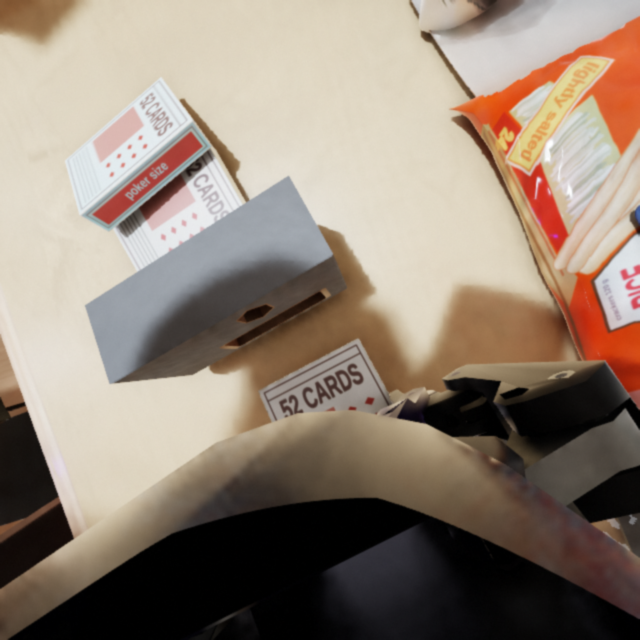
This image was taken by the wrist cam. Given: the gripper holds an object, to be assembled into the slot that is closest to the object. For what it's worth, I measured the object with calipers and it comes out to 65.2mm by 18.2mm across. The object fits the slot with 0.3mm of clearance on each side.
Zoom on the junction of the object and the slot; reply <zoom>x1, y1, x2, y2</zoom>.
<zoom>190, 220, 420, 450</zoom>
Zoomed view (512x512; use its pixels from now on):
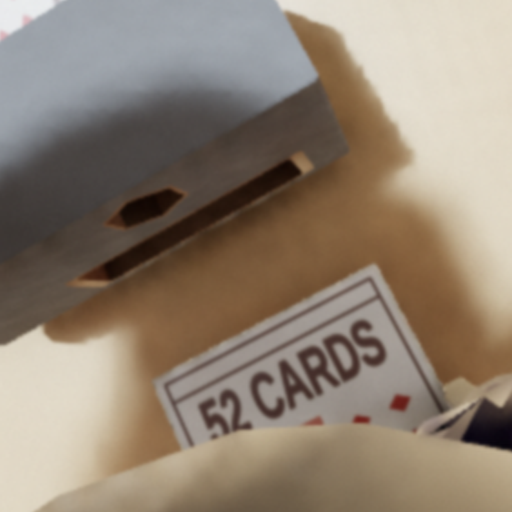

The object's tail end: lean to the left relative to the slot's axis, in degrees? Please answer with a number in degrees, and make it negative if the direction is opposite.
0

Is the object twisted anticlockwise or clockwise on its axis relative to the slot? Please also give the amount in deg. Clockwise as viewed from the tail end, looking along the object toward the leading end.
Clockwise, 6 degrees

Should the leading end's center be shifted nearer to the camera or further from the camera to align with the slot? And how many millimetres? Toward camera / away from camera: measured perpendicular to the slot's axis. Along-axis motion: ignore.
Can't tell exactly from this view: probably between 9.0 mm nearer and 1.0 mm further. I'd look again from closer, or from another side.
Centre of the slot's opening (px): (193, 224)
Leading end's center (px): (267, 321)
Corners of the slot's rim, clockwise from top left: (75, 279), (289, 158), (303, 173), (110, 281)
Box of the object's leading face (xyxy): [149, 262, 375, 380]
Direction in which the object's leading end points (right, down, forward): [-0.45, -0.87, 0.19]
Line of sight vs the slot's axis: 74 degrees
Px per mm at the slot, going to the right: 3.7
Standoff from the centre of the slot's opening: 32.7 mm
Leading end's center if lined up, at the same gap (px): (244, 332)
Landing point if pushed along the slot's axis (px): (215, 216)
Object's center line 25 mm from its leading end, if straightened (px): (309, 408)
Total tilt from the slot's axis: 1 degree
